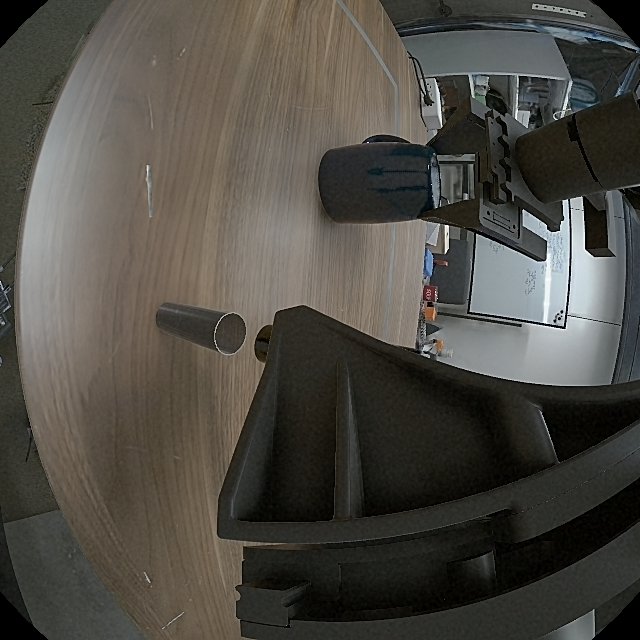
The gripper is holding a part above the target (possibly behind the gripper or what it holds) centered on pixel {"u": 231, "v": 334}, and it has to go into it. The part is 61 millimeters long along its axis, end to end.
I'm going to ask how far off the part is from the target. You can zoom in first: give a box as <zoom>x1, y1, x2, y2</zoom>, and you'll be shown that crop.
<zoom>210, 290, 310, 390</zoom>
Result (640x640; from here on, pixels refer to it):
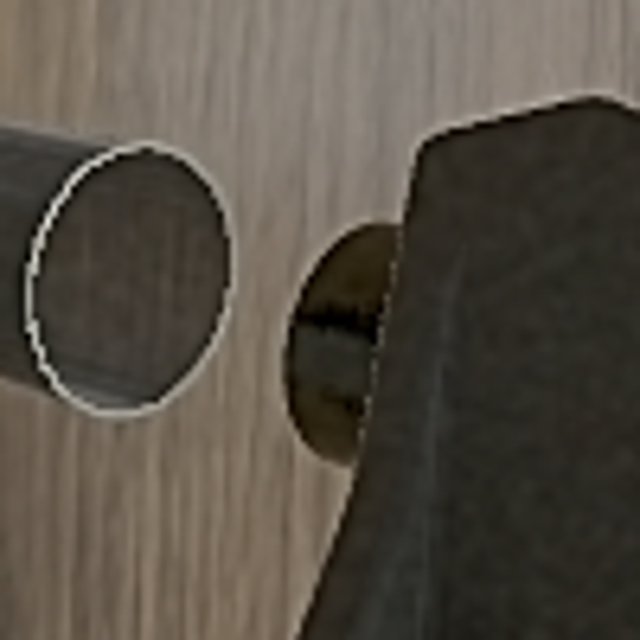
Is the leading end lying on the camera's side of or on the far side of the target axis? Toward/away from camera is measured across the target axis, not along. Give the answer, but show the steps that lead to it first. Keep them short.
Leading end at (361,342), target at (137,282)
Gap along the axis ≈ 17.1 mm
Pushed straight in, it lands at (179,297)
Its miss has a component of 44.1 px away from the camera
Scale that way ≈ 10.57 px/mm
Offset = 44.1 / 10.57 = 4.2 mm
=> far side
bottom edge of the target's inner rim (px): (107,411)
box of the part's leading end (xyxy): [278, 218, 436, 464]
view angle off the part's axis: 53°
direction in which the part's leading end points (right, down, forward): [-0.87, -0.15, 0.46]
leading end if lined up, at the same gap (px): (319,328)
